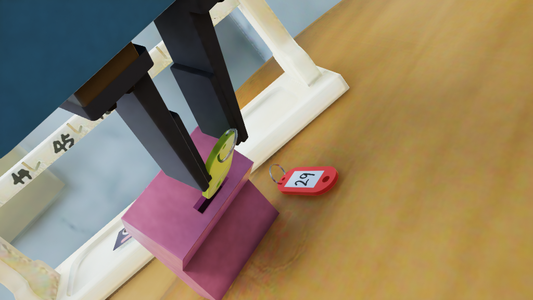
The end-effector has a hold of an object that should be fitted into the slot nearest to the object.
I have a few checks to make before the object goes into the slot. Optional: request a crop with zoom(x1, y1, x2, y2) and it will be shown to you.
zoom(140, 100, 290, 250)
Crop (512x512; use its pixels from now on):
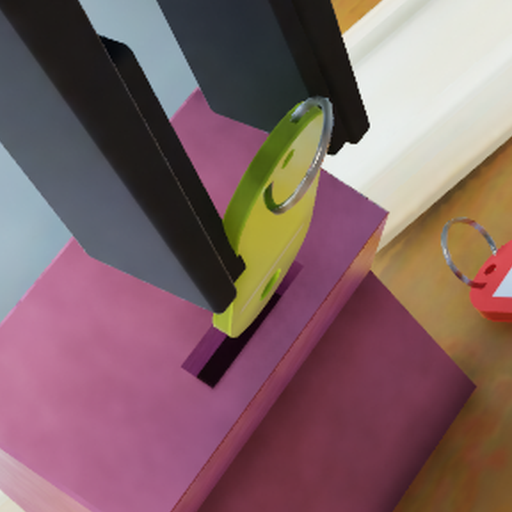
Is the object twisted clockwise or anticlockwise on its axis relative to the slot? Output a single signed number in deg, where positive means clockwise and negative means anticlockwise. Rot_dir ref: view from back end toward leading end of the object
-2
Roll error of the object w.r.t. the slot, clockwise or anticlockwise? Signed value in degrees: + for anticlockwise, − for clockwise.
2
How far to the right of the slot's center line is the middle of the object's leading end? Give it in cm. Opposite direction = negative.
0.2
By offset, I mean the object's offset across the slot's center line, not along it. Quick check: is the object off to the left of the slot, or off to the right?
It's off to the right.
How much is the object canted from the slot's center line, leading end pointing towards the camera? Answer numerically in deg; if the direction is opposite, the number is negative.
2
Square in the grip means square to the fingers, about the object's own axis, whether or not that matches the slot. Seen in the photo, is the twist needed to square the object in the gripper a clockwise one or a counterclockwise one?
It's a clockwise twist.
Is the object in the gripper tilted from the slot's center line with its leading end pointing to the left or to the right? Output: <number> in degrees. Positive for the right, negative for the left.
1
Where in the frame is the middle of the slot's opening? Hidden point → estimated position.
x=243, y=315
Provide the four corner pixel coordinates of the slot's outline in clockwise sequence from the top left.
x=272, y=245, x=304, y=266, x=213, y=388, x=180, y=366
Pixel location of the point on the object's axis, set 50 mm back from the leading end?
x=280, y=138
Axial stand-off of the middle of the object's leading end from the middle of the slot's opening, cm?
1.1 cm
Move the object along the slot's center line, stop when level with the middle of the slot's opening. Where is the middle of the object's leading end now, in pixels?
x=255, y=320
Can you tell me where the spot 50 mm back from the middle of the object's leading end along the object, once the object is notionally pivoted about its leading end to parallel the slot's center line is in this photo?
x=285, y=152
